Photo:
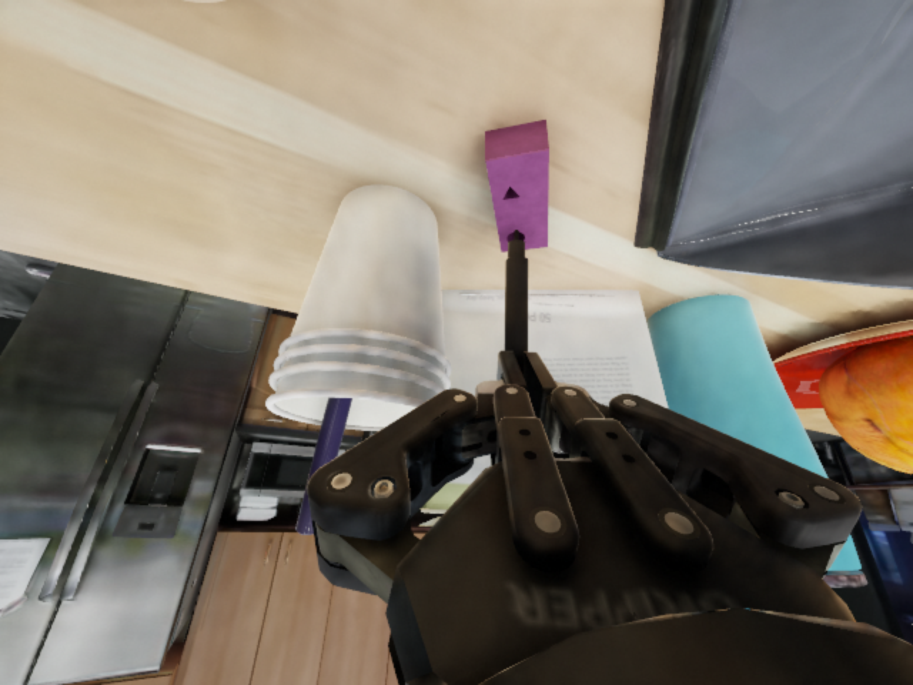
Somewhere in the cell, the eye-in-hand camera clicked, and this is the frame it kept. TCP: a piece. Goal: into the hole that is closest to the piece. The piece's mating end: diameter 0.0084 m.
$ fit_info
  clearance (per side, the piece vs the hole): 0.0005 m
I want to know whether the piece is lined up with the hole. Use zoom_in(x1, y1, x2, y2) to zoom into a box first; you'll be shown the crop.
zoom_in(410, 150, 560, 300)
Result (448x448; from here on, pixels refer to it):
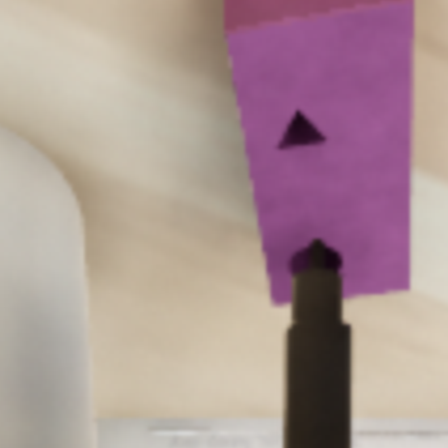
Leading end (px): [317, 239]
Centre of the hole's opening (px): [314, 263]
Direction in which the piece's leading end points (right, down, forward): [0.03, -0.99, 0.11]
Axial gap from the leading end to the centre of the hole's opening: 2.9 mm
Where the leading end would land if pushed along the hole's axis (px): [316, 226]
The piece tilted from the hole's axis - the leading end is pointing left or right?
Right
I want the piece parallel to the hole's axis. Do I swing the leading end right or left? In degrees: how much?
Left, 2.8°
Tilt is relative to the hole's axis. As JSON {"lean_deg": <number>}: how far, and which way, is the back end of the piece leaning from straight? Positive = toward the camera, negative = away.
{"lean_deg": -17.0}
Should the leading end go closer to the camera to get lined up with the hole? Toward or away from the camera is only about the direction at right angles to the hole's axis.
No
